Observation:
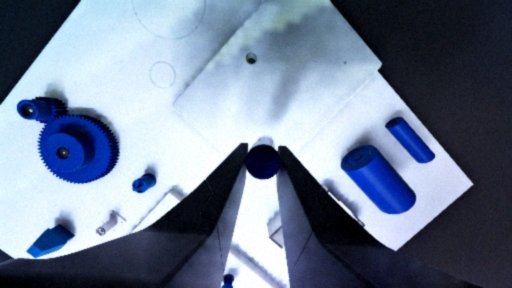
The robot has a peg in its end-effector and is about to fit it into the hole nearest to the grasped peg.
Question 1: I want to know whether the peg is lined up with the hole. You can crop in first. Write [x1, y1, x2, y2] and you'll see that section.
[210, 100, 310, 200]
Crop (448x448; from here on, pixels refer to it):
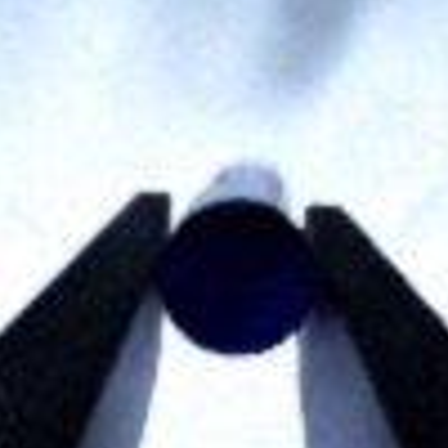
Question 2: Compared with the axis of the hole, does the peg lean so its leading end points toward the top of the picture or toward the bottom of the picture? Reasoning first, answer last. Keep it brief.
Leading end at (230, 229)
30 mm back along its center line: (232, 252)
If it were straight, that would be at (245, 277)
The difference has a component of 23.9 px toward the top of the picture
At about 7.82 px/mm, that's 23.9 / 7.82 = 3.1 mm
Its tail end leans asin(3.1 / 30) = 6° that way, so its leading end points toward the bottom of the picture
Final answer: Down
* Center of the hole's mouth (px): (249, 201)
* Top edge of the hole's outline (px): (249, 158)
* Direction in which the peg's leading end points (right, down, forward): [0.02, -0.05, 1.00]
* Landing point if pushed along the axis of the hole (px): (221, 202)
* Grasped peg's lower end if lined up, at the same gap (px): (264, 227)
